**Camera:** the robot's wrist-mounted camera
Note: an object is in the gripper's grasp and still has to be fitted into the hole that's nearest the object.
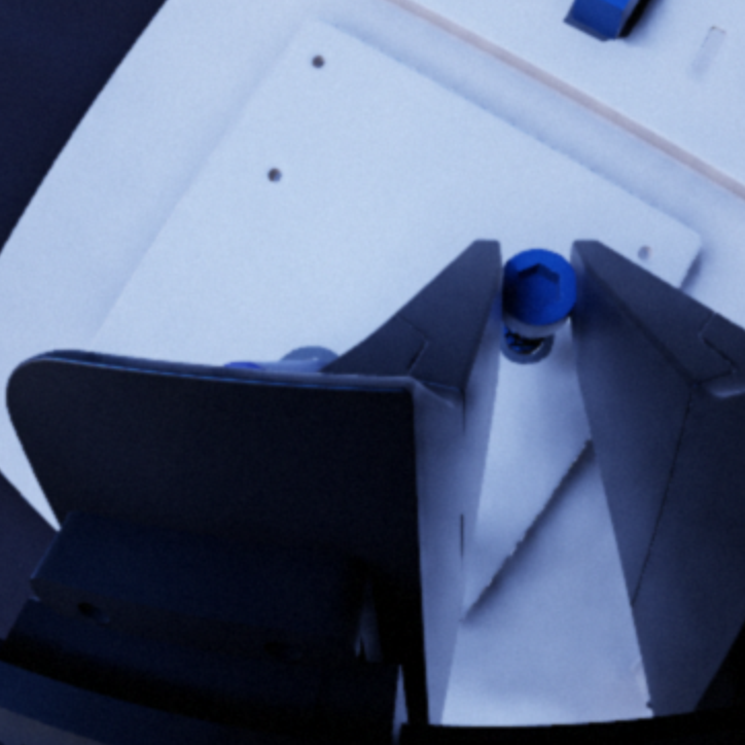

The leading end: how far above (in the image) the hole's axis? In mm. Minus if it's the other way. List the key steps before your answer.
Leading end at [524, 332], hole at [524, 334]
Gap along the axis ≈ 18.2 mm
Pushed straight in, it lands at [523, 334]
Its miss has a component of 0.3 px up in the image
Scale that way ≈ 4.59 px/mm
Offset = 0.3 / 4.59 = 0.1 mm
Final answer: 0.1
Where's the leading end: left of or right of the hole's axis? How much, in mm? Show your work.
Leading end at [524, 332], hole at [524, 334]
Gap along the axis ≈ 18.2 mm
Pushed straight in, it lands at [523, 334]
Its miss has a component of 0.7 px left
Scale that way ≈ 4.64 px/mm
Offset = 0.7 / 4.64 = 0.2 mm
Final answer: left, 0.2 mm
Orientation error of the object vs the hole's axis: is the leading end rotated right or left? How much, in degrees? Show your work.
Leading end at [524, 332]
20 mm back along its center line: [533, 301]
If it were straight, that would be at [526, 329]
The difference has a component of 8.4 px right
At about 6.17 px/mm, that's 8.4 / 6.17 = 1.4 mm
Its top leans asin(1.4 / 20) = 4° that way, so its leading end points left
Final answer: left, 4 deg
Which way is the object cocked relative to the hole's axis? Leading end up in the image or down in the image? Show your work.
Leading end at [524, 332]
20 mm back along its center line: [533, 301]
If it were straight, that would be at [526, 329]
The difference has a component of 27.3 px up in the image
At about 6.13 px/mm, that's 27.3 / 6.13 = 4.5 mm
Its top leans asin(4.5 / 20) = 13° that way, so its leading end points down in the image
Final answer: down
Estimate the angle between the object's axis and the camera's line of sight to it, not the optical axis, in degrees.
15 deg
